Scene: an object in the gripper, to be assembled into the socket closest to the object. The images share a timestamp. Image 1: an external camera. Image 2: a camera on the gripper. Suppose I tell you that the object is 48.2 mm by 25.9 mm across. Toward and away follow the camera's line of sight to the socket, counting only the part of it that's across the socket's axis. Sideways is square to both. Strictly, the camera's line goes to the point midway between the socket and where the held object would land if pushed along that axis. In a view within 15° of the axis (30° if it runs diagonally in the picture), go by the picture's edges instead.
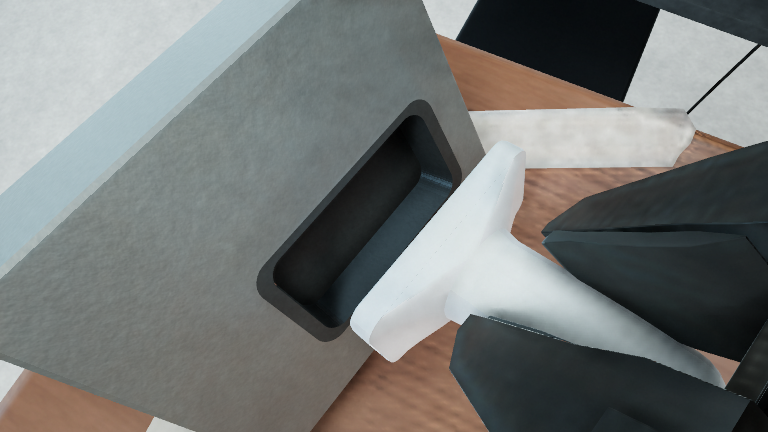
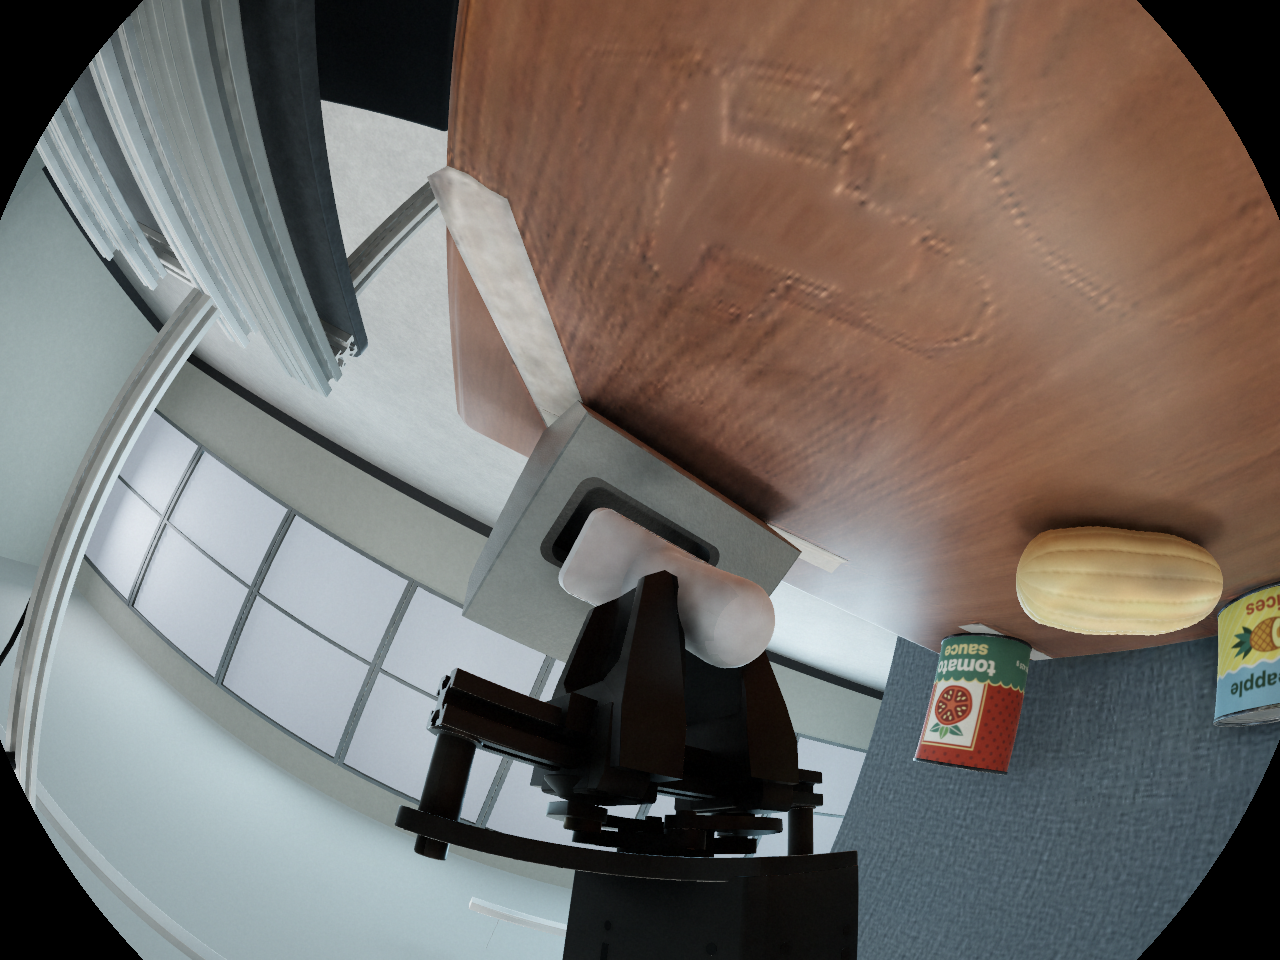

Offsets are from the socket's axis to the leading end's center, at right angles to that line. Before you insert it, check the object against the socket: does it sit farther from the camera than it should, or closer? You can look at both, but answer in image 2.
Closer

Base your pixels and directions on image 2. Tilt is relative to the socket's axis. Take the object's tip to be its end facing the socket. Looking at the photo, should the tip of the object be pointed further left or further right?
It should be pointed further right.

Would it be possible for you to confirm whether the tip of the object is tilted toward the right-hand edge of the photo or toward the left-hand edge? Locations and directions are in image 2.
It is tilted toward the left-hand edge.

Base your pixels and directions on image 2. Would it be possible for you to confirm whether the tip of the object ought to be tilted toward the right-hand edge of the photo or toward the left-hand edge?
It ought to be tilted toward the right-hand edge.

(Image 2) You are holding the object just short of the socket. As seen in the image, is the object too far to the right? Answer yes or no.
No

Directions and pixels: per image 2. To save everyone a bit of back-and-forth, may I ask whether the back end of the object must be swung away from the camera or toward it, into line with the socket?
Away

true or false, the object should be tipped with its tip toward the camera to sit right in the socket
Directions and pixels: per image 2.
true

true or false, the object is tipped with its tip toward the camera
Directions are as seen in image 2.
false
